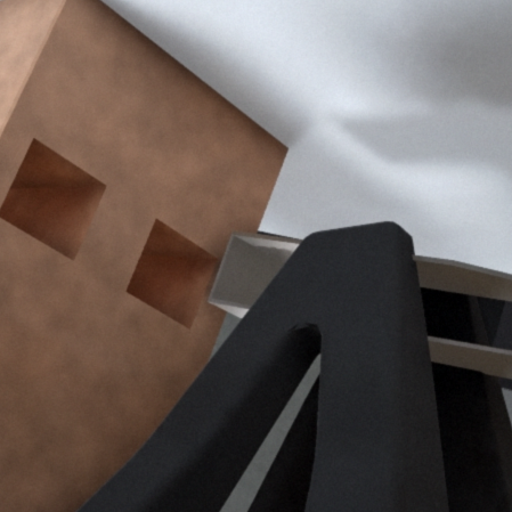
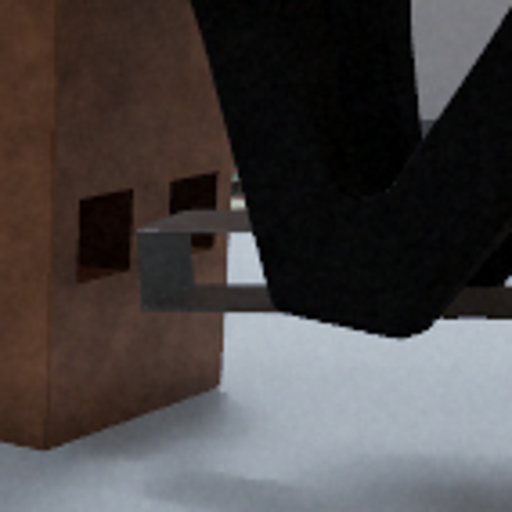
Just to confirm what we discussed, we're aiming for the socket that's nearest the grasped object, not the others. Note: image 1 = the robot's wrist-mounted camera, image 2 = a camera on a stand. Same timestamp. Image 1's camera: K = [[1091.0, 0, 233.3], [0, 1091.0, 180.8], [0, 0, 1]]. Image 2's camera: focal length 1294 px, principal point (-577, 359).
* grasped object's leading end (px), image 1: (249, 281)
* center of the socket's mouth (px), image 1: (173, 274)
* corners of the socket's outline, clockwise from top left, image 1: (156, 218), (217, 258), (190, 329), (125, 291)
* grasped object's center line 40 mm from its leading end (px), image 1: (482, 320)
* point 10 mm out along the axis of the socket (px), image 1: (219, 277)
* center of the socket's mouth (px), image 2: (105, 235)
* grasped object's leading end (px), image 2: (162, 259)
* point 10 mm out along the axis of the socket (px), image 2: (180, 240)
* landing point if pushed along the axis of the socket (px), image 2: (84, 254)
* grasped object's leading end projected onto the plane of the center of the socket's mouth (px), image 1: (201, 278)

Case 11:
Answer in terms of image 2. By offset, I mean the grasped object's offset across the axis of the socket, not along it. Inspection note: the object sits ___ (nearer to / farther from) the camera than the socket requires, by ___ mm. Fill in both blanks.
Nearer to, 5 mm

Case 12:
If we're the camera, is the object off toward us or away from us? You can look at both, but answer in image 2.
toward us

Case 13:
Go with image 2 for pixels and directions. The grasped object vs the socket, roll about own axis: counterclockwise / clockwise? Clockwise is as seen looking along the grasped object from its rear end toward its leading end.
counterclockwise

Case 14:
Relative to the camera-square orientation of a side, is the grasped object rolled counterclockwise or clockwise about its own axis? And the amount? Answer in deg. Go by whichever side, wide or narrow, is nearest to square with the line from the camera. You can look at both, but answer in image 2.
counterclockwise, 13°

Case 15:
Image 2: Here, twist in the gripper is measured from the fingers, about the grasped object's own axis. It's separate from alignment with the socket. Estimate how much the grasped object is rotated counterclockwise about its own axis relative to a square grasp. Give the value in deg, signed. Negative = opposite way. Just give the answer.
7

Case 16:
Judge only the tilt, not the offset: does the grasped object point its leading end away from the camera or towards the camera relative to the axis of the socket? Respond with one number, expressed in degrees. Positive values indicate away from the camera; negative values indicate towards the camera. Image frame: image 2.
0

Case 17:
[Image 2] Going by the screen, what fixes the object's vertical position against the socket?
Bring it higher
